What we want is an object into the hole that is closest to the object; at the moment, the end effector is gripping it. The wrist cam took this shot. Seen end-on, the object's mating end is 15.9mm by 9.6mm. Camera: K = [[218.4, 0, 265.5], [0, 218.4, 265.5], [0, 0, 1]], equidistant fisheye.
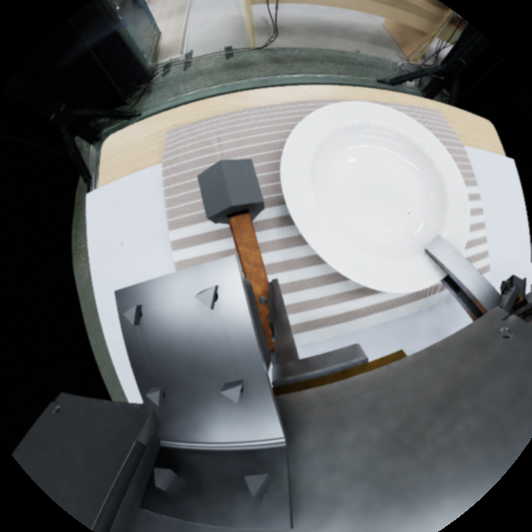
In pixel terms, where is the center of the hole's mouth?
[237, 213]

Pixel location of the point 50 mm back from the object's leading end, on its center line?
[258, 285]

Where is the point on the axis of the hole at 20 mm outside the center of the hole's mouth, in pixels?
[244, 240]

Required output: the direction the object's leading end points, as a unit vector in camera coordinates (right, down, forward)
[-0.28, -0.96, -0.01]

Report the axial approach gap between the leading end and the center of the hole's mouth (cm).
0.27 cm

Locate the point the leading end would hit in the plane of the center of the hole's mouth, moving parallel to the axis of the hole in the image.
[237, 212]

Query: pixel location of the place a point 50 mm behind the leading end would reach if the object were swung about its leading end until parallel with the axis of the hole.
[257, 285]

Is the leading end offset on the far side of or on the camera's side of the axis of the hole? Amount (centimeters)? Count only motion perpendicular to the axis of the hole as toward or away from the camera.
Can't tell exactly from this view: probably between 0.70 cm to the camera's side and 0.60 cm to the far side. A closer look or another angle would help.

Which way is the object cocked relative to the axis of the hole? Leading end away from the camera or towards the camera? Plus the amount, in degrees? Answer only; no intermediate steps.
Away, 1°

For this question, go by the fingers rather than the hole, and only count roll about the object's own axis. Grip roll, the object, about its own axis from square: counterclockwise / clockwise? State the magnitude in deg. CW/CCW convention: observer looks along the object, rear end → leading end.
Clockwise, 11°

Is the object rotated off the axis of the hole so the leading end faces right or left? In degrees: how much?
Left, 1°

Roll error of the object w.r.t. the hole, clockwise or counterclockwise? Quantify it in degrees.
Clockwise, 8°
